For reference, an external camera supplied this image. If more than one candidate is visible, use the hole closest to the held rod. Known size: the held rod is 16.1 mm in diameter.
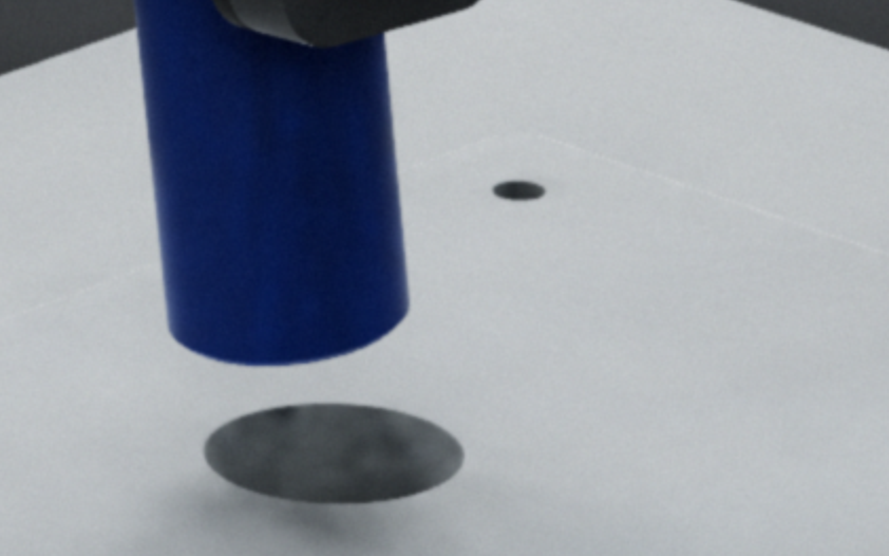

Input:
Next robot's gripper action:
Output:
Tilt the held rod's top 6 deg right, pivoting on its lower end. Shift the held rod 3.2 mm right and 1.8 mm farther from the camera. Then push it straight in.
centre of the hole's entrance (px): [334, 451]
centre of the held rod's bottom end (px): [289, 319]
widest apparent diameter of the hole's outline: 255 px
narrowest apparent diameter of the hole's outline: 98 px
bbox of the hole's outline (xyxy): [206, 403, 461, 501]
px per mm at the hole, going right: 15.0
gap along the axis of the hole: 10.1 mm
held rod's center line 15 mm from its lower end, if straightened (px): [293, 107]
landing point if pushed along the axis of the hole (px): [286, 460]
